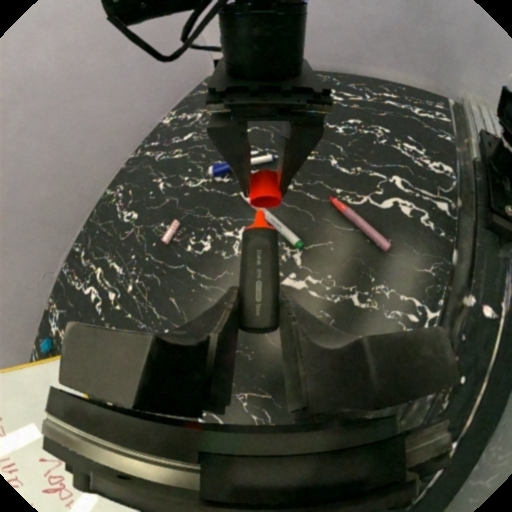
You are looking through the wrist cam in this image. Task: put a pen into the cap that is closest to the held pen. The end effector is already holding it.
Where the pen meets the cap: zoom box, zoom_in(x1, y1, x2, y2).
zoom_in(200, 160, 300, 260)
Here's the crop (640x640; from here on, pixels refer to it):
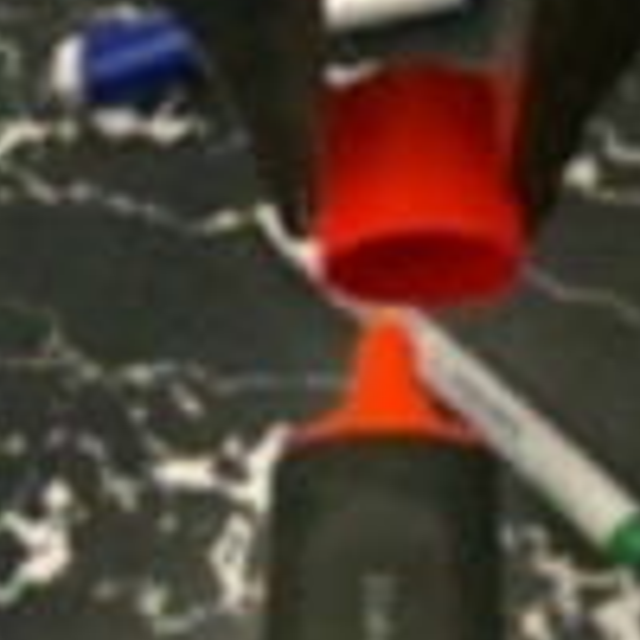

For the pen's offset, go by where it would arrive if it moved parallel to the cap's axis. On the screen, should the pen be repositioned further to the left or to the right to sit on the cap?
It should be repositioned further to the right.

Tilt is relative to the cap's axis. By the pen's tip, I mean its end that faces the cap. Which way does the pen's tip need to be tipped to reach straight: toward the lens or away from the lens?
Toward the lens, by 10°.

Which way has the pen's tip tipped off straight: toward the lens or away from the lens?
Away from the lens, by 10°.

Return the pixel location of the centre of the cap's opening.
(419, 270)

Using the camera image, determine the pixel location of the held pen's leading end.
(387, 315)

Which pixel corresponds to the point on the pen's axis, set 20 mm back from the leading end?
(385, 429)

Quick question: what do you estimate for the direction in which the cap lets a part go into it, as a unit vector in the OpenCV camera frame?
[0.01, -0.90, 0.43]

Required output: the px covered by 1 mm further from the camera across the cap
4.7

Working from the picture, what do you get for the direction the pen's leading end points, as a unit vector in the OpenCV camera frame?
[0.02, -0.82, 0.58]

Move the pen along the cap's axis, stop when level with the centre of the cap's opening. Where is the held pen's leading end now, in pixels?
(386, 279)
